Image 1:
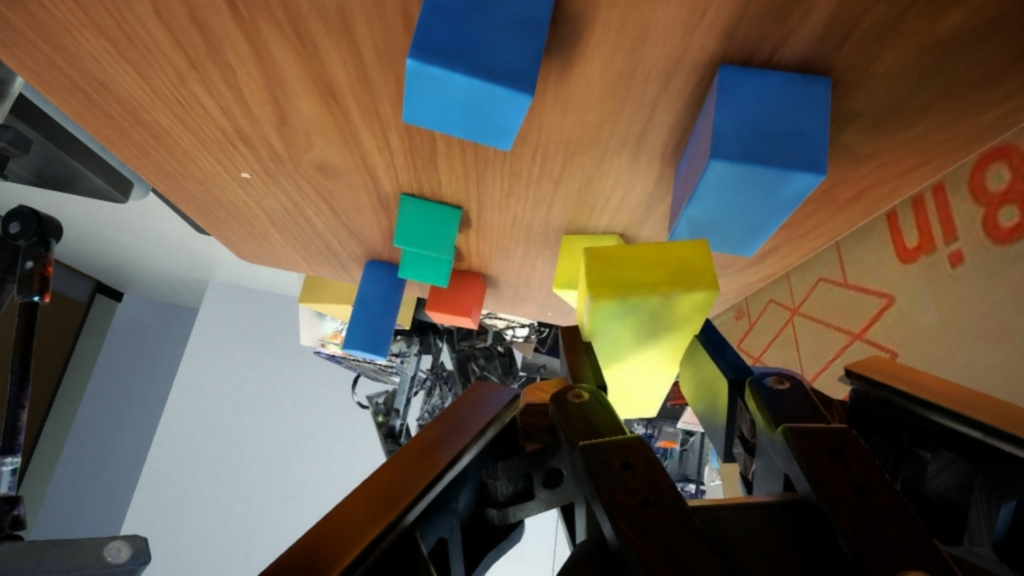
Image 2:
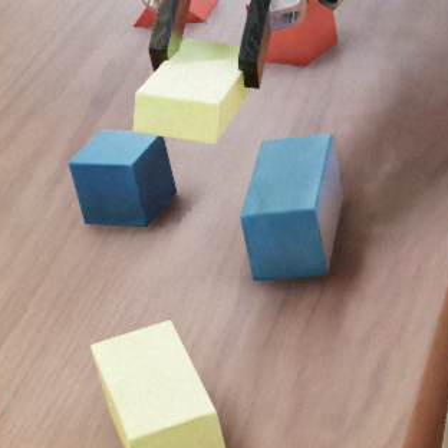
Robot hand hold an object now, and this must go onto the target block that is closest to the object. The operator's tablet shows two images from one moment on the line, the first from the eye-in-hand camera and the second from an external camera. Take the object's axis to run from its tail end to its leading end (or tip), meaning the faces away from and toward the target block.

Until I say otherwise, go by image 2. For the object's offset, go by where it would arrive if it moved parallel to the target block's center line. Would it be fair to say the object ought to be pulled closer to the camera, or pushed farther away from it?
pushed
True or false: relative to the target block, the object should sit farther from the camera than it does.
True
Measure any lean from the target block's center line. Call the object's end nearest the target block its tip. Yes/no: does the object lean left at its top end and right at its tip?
no
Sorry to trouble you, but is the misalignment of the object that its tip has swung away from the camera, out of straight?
No
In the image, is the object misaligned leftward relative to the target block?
Yes
